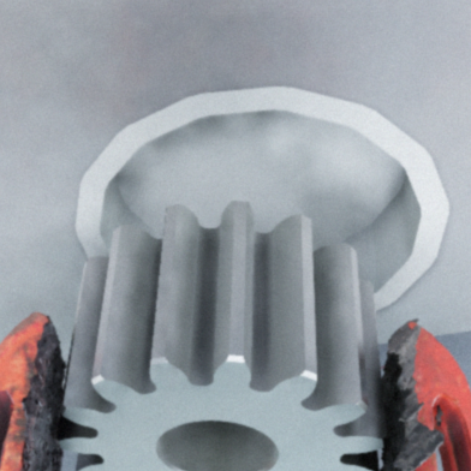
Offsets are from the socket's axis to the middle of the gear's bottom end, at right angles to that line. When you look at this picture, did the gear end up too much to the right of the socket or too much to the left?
left
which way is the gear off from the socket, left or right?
left
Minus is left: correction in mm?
5 mm
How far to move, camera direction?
1 mm toward the camera.
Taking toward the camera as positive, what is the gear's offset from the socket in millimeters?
-1 mm
